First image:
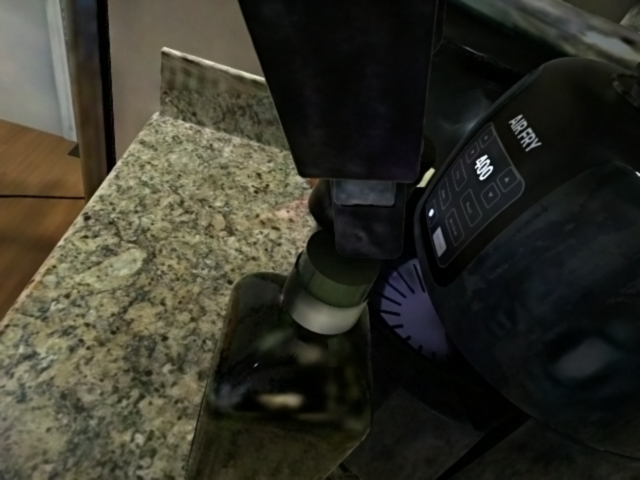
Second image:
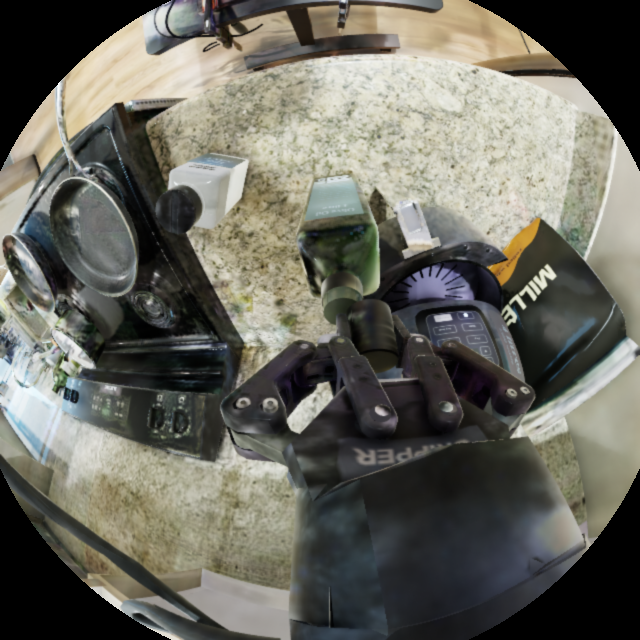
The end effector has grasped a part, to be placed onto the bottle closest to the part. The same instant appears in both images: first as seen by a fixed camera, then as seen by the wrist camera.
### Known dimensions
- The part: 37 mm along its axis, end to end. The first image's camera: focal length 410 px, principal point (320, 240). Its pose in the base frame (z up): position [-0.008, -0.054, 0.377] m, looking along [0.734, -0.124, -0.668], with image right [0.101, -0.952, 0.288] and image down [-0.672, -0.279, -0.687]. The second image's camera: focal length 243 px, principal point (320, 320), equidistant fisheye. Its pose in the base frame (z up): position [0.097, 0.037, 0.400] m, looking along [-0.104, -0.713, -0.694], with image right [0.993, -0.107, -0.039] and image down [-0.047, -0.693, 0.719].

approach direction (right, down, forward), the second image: [0.04, -0.72, 0.69]
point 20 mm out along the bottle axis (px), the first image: (364, 214)
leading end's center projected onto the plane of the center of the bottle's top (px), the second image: (367, 309)
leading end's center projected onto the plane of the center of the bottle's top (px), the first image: (342, 222)
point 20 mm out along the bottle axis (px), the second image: (343, 334)
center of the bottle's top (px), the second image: (343, 312)

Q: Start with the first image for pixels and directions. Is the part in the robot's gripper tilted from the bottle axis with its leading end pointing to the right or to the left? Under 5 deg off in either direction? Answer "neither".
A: left

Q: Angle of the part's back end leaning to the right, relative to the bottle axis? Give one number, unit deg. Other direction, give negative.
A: 6
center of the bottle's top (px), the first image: (343, 255)
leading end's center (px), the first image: (345, 214)
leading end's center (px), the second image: (368, 314)

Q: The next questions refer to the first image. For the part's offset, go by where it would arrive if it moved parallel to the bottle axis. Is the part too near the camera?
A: No

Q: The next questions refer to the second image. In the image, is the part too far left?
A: No

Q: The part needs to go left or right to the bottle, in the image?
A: Left
